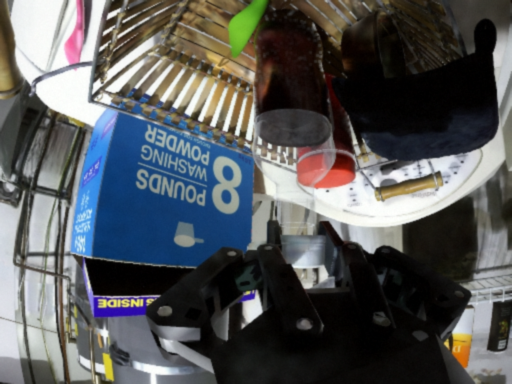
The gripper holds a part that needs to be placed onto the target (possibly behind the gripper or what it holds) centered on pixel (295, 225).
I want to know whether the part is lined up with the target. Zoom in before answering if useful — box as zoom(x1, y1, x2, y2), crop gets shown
zoom(250, 200, 350, 300)
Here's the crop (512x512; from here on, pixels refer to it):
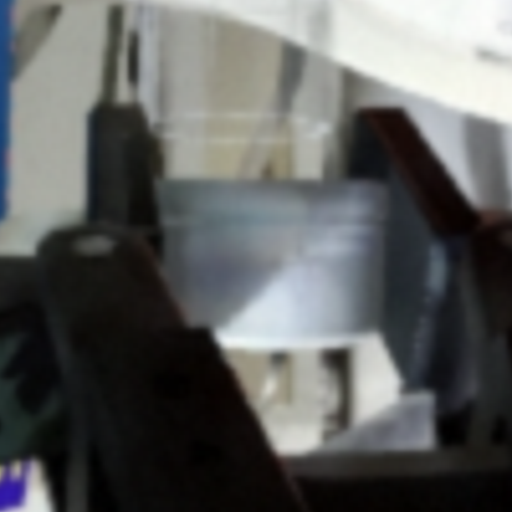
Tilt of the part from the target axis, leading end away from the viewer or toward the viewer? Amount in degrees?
Toward, 4°
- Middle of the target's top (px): (233,129)
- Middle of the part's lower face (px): (263,182)
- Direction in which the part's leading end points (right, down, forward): [0.04, -0.98, 0.20]
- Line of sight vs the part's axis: 88°
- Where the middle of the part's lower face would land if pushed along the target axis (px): (264,120)
